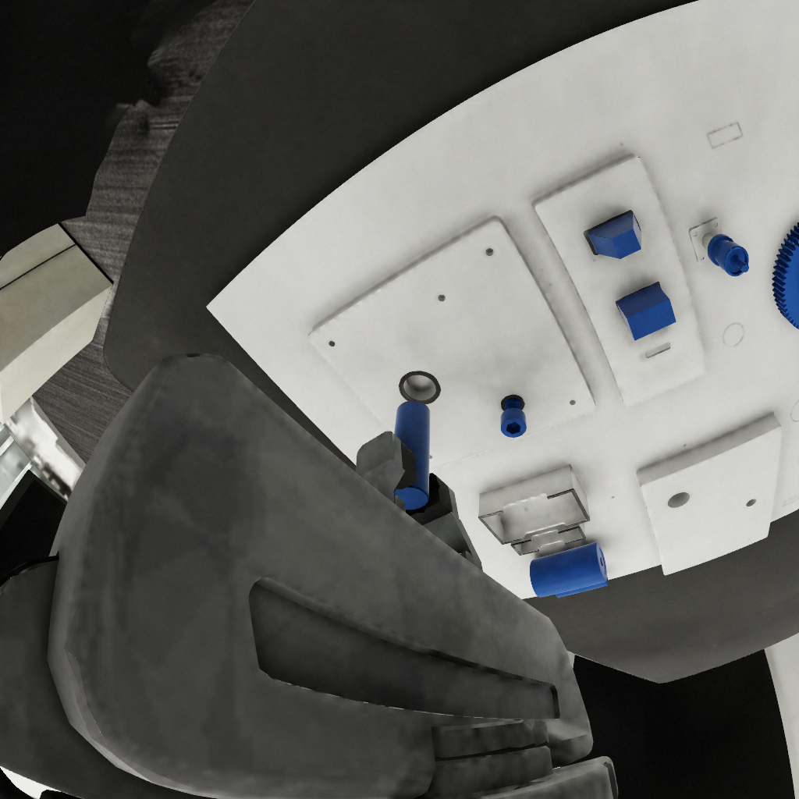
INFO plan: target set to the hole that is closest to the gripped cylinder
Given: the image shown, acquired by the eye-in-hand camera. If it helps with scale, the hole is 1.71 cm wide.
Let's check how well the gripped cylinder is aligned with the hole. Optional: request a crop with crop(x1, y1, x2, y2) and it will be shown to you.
crop(290, 350, 510, 570)
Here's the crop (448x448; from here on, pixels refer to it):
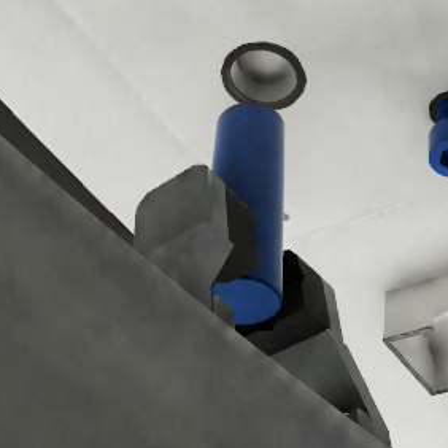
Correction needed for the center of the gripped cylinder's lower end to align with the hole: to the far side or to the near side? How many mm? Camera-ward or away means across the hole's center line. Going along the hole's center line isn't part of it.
Far side, 1.8 mm
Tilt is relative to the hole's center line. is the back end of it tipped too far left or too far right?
right
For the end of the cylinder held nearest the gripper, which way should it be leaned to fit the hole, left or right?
left
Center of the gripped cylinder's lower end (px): (250, 127)
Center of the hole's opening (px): (263, 77)
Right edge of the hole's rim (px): (296, 85)
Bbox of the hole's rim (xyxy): [230, 50, 296, 104]
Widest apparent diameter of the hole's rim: 67 px
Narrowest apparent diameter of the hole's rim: 53 px
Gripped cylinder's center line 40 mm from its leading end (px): (244, 261)
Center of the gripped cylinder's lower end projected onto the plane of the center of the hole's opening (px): (263, 72)
